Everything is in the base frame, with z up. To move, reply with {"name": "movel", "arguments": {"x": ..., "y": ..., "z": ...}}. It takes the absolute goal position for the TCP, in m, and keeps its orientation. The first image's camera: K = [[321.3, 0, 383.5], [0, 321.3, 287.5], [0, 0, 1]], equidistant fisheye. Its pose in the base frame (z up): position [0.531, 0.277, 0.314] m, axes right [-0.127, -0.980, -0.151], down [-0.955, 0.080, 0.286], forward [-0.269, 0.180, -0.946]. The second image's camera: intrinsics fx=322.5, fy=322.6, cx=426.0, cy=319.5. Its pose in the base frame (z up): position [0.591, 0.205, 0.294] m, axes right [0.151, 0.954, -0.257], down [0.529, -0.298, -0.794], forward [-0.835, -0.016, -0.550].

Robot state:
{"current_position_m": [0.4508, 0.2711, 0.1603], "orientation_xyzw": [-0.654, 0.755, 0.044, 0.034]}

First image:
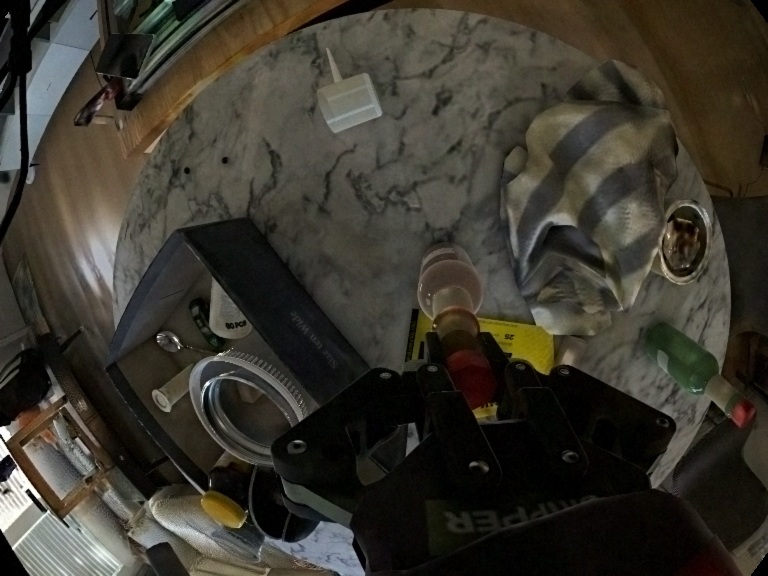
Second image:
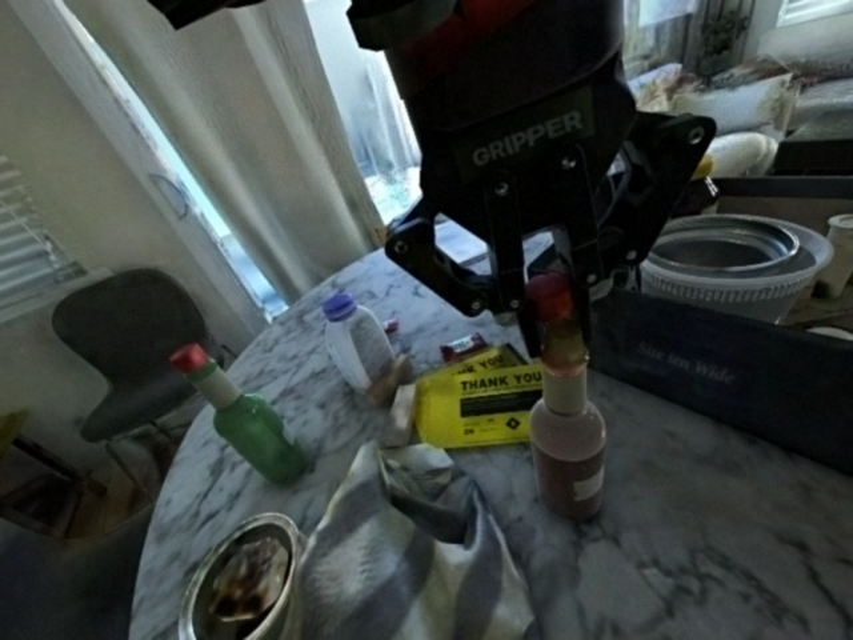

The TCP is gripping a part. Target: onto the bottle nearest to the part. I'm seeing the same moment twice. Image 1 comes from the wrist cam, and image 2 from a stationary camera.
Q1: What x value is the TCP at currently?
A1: 0.4508 m
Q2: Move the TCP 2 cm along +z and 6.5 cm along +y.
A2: {"name": "movel", "arguments": {"x": 0.4508, "y": 0.3361, "z": 0.1803}}
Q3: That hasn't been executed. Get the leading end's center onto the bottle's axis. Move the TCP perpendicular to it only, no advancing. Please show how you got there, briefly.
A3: Now at [0.4508, 0.2711, 0.1603]
Move by [0.0089, 0.0025, 0.0000]
x: 0.4508 + 0.0089 = 0.4597
y: 0.2711 + 0.0025 = 0.2736
z: 0.1603 + 0.0000 = 0.1603
So: {"name": "movel", "arguments": {"x": 0.4597, "y": 0.2736, "z": 0.1603}}
